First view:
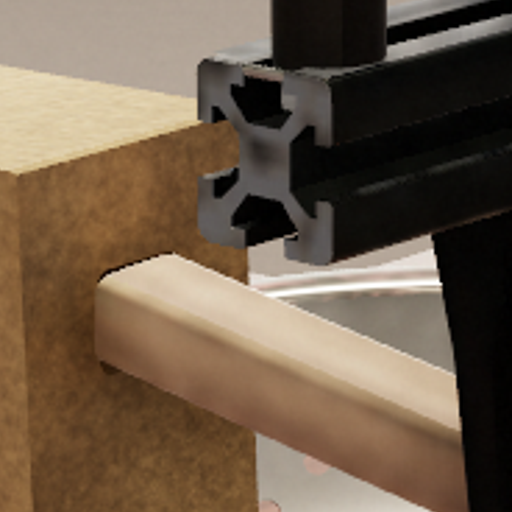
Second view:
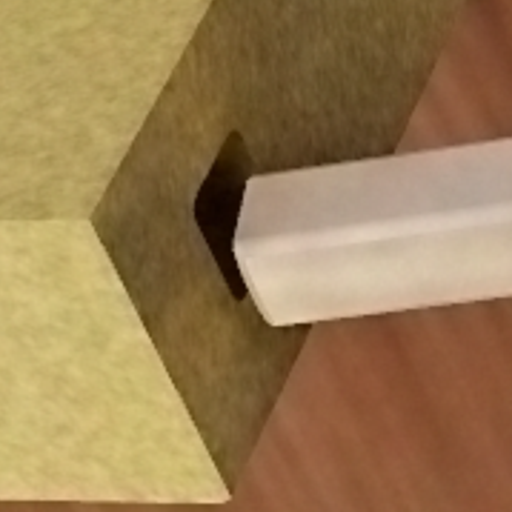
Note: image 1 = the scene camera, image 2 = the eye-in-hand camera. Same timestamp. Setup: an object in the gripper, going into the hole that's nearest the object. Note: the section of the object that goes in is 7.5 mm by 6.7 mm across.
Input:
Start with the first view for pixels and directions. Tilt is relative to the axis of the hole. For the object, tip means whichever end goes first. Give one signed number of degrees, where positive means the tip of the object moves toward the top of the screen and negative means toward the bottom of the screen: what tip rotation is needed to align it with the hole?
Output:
-8.7
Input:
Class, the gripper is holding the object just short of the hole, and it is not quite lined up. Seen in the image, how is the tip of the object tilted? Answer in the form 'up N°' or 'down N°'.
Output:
up 8.7°
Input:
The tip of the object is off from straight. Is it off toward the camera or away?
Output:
toward
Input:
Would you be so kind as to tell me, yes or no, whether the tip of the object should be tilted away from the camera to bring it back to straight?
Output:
Yes
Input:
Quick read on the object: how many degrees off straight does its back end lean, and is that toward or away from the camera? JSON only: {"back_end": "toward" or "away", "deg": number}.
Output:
{"back_end": "away", "deg": 2.5}
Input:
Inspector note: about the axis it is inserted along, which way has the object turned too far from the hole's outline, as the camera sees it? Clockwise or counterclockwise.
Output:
counterclockwise
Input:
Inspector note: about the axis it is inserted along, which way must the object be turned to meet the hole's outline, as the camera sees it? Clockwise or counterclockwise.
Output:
clockwise
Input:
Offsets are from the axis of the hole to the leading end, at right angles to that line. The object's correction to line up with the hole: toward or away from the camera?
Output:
Away
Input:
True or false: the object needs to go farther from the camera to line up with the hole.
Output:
True
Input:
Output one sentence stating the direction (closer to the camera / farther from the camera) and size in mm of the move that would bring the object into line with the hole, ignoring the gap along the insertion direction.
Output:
Move it 2 mm farther from the camera.
